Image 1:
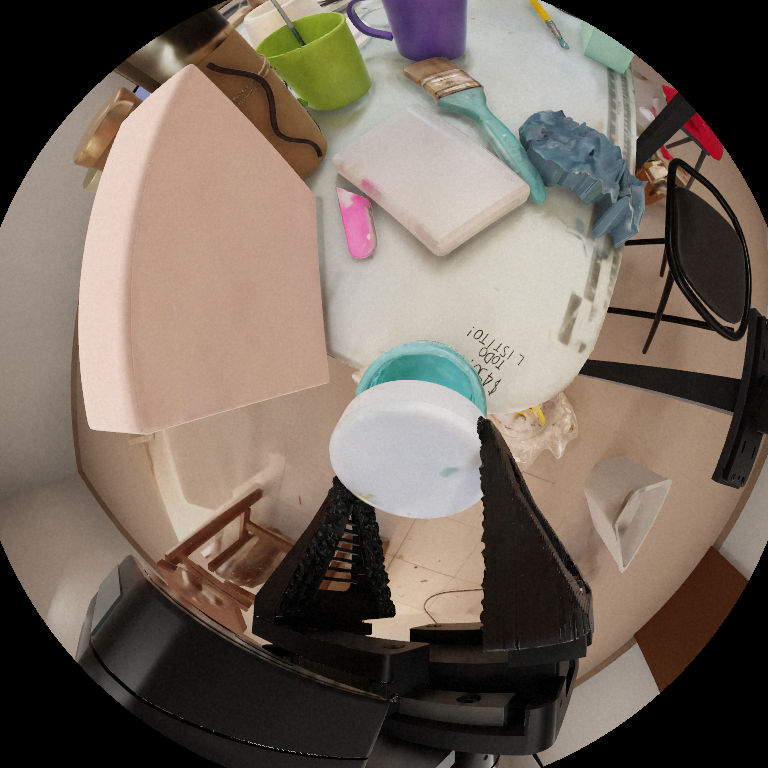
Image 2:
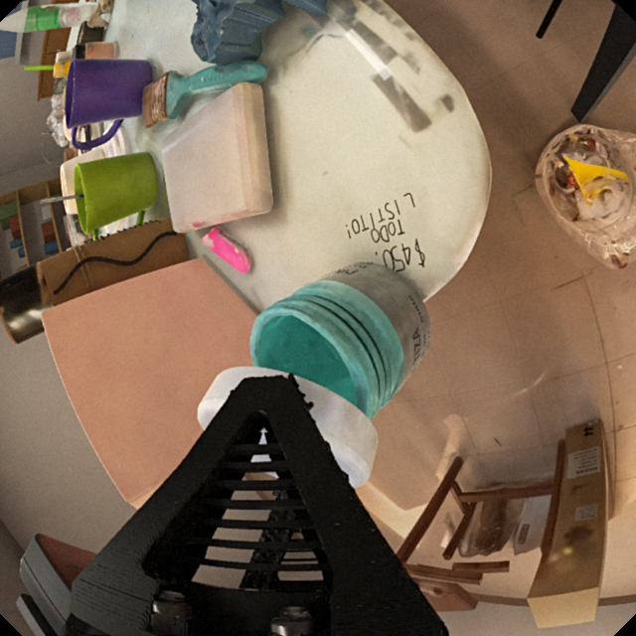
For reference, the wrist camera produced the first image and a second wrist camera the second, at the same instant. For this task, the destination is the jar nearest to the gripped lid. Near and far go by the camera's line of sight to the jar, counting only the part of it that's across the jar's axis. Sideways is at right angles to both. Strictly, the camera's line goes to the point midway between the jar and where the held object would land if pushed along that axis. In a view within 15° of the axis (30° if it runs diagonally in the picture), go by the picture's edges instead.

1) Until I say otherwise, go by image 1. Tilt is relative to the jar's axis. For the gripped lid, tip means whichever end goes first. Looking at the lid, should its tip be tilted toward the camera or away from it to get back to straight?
away

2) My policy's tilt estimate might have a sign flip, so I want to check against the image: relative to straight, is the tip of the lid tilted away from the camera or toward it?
The tip is tilted toward the camera.

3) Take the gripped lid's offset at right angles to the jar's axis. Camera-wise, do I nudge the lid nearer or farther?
nearer

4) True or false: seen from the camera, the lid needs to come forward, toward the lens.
True
